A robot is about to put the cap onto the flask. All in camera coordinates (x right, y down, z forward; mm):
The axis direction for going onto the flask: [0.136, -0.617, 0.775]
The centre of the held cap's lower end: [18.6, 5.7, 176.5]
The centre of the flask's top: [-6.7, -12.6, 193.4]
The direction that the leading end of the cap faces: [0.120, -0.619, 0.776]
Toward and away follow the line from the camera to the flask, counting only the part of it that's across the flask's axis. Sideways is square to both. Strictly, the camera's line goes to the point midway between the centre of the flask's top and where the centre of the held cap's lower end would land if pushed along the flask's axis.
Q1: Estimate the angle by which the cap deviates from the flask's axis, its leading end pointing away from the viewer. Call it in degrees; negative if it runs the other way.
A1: 0
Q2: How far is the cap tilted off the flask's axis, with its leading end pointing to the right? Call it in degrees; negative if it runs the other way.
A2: -1
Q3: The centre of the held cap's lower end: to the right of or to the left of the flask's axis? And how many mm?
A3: right, 29 mm
